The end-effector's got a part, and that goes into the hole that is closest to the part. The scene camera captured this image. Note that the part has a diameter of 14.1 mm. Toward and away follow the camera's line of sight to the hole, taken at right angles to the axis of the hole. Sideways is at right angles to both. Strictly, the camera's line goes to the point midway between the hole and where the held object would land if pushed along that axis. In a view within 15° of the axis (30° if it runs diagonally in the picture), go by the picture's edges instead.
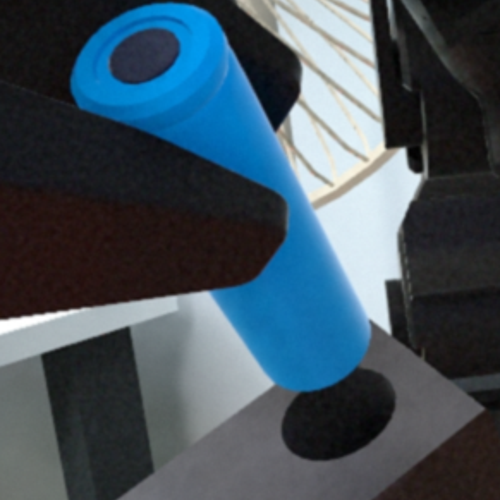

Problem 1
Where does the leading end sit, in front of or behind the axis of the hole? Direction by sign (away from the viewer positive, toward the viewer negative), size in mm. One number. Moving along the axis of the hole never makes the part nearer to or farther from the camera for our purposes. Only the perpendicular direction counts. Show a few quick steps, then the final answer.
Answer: Leading end at (316, 343), hole at (338, 412)
Gap along the axis ≈ 13.7 mm
Pushed straight in, it lands at (353, 416)
Its miss has a component of 10.7 px toward the viewer
Scale that way ≈ 5.2 px/mm
Offset = 10.7 / 5.2 = 2.1 mm
So: -2.1
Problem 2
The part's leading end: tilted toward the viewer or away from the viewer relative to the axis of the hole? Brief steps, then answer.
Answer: If it were straight, the part would be seen about 51° from end-on
It's seen about 36° from end-on
Its tail end leans 51 - 36 = 15° toward the viewer, so its leading end points away from the viewer
So: Away
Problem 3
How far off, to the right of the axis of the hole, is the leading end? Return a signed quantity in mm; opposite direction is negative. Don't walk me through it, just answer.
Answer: 1.5
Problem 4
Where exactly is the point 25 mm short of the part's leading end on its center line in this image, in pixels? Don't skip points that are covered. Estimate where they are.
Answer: (244, 222)
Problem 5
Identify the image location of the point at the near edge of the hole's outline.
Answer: (357, 450)
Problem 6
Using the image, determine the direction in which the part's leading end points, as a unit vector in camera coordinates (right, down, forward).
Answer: [0.19, 0.56, 0.81]
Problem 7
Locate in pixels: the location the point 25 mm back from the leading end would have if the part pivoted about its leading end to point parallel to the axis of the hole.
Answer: (235, 184)
